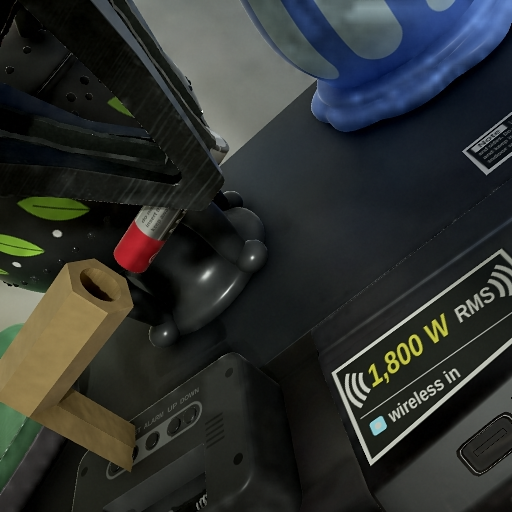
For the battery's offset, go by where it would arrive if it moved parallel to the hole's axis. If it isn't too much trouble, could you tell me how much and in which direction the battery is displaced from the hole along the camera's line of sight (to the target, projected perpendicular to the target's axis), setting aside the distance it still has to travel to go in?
8.1 mm toward the camera

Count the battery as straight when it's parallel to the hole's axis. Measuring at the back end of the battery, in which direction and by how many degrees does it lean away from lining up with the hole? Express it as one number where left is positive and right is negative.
+2°

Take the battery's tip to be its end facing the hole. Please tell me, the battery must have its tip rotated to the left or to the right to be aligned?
To the left.

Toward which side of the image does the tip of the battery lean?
Right
